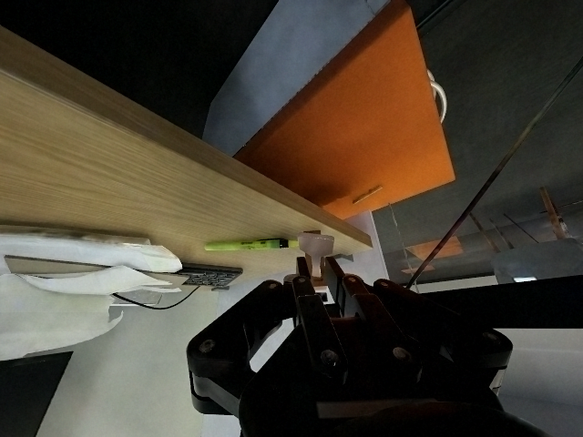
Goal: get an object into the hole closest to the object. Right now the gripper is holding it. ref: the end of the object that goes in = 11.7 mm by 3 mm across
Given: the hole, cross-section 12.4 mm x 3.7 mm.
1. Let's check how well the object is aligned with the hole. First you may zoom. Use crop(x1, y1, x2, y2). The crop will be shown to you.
crop(270, 230, 370, 330)
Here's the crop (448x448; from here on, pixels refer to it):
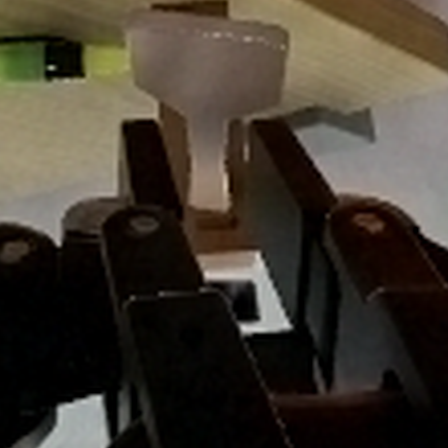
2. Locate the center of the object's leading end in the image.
[208, 204]
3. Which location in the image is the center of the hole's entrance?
[216, 223]
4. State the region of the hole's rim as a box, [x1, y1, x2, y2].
[195, 215, 238, 231]
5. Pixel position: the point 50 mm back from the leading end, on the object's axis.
[208, 170]
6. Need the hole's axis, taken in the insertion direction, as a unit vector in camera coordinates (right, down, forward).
[0.13, 0.45, 0.88]
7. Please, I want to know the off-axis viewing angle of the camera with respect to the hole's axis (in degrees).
9°
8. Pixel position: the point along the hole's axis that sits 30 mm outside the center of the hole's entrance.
[215, 204]
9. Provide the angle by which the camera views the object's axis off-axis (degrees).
9°
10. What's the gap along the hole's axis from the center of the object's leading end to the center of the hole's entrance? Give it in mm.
Hard to tell when looking along the axis: about 4 to 31 mm. A side view would help.
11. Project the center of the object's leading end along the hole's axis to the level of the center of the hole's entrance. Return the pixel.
[209, 209]
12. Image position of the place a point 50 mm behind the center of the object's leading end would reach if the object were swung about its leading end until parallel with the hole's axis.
[206, 164]
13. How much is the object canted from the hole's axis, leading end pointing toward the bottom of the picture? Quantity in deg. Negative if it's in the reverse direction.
-1
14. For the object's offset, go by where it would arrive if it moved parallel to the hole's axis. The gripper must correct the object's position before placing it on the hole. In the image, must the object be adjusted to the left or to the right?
To the right
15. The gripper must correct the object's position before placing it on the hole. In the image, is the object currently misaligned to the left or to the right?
To the left
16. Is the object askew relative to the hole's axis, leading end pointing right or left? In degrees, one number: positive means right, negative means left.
0
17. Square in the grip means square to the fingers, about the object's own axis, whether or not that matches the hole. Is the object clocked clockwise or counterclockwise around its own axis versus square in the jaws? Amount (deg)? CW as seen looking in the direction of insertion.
clockwise, 11°
